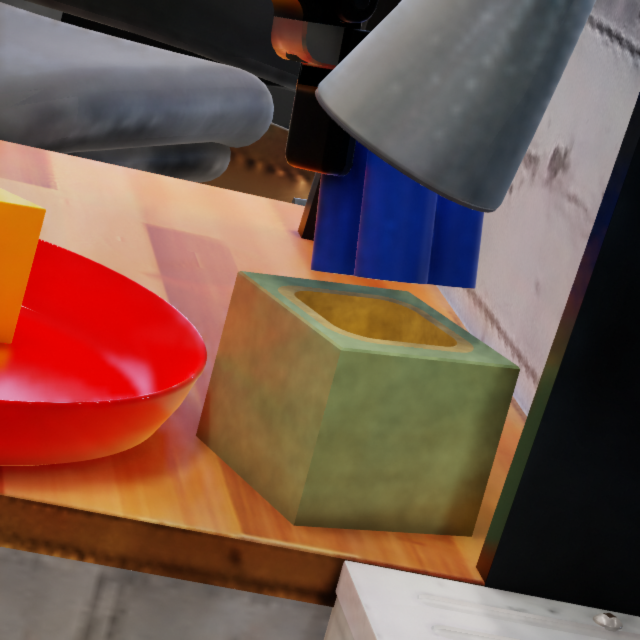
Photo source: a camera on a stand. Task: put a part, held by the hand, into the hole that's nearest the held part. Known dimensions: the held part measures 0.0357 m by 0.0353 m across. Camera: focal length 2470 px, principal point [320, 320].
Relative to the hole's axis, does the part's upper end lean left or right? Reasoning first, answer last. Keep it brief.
Bottom at [392, 279]
20 mm back along its center line: [401, 202]
If it were straight, that would be at [412, 206]
The difference has a component of 11.8 px left
At about 3.87 px/mm, that's 11.8 / 3.87 = 3.0 mm
Its upper end leans asin(3.0 / 20) = 9° that way, so its bottom points right
Answer: left

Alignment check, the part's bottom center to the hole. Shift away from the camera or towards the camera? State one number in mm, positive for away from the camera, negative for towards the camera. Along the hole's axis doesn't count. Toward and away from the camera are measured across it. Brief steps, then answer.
Bottom at [392, 279], hole at [375, 318]
Gap along the axis ≈ 11.6 mm
Pushed straight in, it lands at [381, 321]
Its miss has a component of 1.4 px towards the camera
Scale that way ≈ 0.92 px/mm
Offset = 1.4 / 0.92 = 1.5 mm
Answer: +1.5

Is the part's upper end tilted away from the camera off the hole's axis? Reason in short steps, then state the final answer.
If it were straight, the part would be seen about 77° from end-on
It's seen about 89° from end-on
Its upper end leans 89 - 77 = 12° away from the camera, so its bottom points towards the camera
Answer: yes

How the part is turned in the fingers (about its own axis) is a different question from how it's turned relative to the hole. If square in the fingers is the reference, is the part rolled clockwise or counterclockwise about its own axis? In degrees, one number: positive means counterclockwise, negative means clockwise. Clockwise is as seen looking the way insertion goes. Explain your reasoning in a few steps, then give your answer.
Across its bottom, its midline runs from [341, 274] to [442, 284]
Square in the fingers, that would run from [337, 274] to [446, 284]
So it's rolled about 5° counterclockwise
Answer: +5

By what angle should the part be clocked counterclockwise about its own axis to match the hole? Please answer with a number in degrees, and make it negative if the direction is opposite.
-10
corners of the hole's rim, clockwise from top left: [283, 287], [401, 301], [469, 349], [347, 336]
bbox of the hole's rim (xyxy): [283, 287, 469, 349]
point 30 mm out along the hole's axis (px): [405, 209]
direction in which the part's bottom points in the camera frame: [-0.11, 0.99, 0.04]
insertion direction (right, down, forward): [-0.25, 0.94, 0.25]
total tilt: 14°
